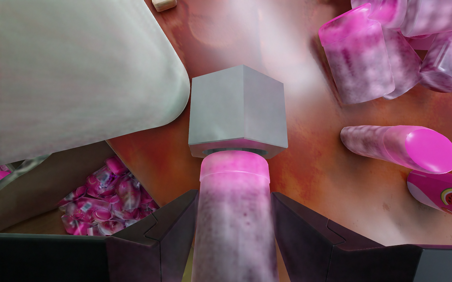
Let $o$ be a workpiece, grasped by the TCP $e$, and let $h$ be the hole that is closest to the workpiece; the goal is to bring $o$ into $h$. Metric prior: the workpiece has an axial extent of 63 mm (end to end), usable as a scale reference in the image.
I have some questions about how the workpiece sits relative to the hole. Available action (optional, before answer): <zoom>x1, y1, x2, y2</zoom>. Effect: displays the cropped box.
<zoom>100, 52, 330, 282</zoom>
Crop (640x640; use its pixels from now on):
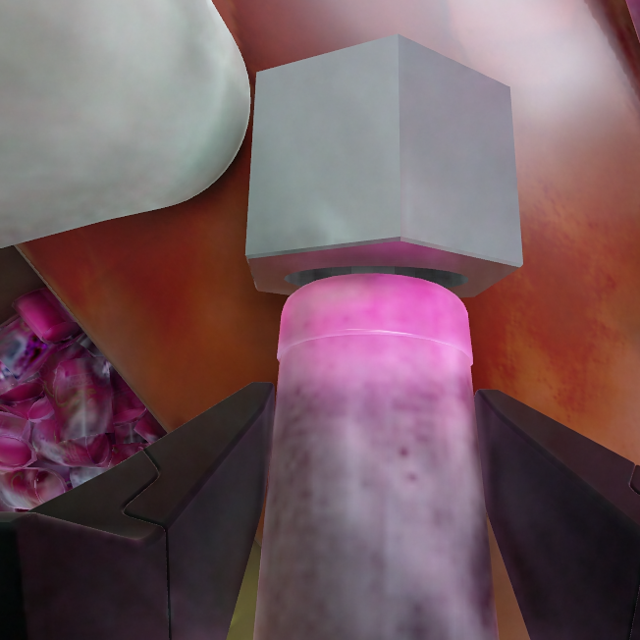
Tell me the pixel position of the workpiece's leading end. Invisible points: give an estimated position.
[374, 295]
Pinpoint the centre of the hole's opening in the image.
[376, 280]
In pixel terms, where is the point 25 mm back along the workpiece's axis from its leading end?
[375, 413]
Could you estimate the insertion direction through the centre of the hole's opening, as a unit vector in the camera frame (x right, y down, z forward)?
[0.01, -0.96, 0.27]
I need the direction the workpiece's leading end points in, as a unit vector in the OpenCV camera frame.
[0.02, -0.80, 0.59]
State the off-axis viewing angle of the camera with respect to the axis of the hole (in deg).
77
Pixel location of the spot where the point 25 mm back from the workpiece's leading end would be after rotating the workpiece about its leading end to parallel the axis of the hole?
[374, 422]
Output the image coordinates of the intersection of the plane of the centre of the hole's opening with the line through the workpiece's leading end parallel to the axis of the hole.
[374, 272]
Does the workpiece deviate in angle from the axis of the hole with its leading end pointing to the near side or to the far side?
Far side
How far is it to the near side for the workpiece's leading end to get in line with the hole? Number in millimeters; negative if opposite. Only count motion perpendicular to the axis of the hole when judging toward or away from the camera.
-7.1
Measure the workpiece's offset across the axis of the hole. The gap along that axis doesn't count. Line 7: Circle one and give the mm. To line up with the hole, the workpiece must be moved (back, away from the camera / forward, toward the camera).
Back, away from the camera, 7.1 mm
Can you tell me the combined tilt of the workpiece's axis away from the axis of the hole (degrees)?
21
